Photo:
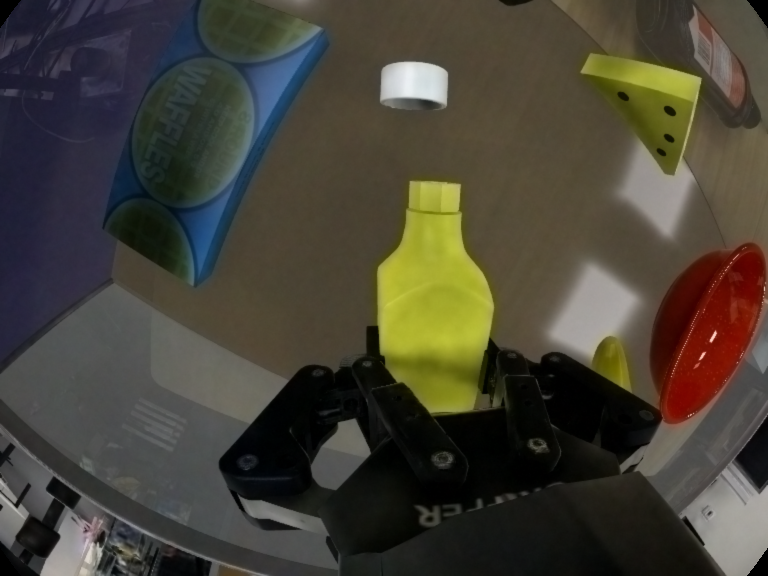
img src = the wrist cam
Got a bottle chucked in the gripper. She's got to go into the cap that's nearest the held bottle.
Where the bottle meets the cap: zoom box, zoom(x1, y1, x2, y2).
zoom(290, 70, 590, 370)
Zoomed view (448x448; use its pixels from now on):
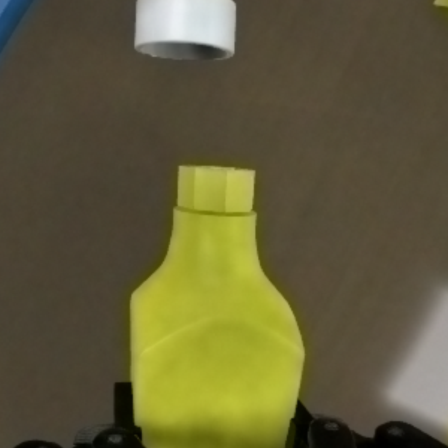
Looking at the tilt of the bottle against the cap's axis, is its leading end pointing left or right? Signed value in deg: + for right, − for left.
-1
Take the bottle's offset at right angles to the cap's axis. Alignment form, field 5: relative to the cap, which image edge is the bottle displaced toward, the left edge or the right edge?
Right edge
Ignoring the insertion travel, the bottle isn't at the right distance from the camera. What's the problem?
It's too far from the camera.
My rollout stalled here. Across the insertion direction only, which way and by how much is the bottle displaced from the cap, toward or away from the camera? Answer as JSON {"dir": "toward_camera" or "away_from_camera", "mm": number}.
{"dir": "away_from_camera", "mm": 3.7}
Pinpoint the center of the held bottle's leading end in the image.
[217, 167]
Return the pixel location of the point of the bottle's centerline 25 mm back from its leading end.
[213, 253]
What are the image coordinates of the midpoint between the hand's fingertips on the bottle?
[196, 403]
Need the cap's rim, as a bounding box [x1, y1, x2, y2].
[140, 42, 228, 58]
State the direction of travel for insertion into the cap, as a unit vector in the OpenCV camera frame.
[0.03, -0.93, -0.37]
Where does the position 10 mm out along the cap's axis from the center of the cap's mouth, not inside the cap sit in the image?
[183, 86]
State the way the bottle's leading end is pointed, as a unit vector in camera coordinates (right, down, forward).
[0.02, -0.93, -0.37]
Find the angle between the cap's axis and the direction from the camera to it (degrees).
79
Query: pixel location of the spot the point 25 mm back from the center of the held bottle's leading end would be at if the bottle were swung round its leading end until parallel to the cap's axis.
[211, 253]
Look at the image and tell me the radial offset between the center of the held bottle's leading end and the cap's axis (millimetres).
11.1
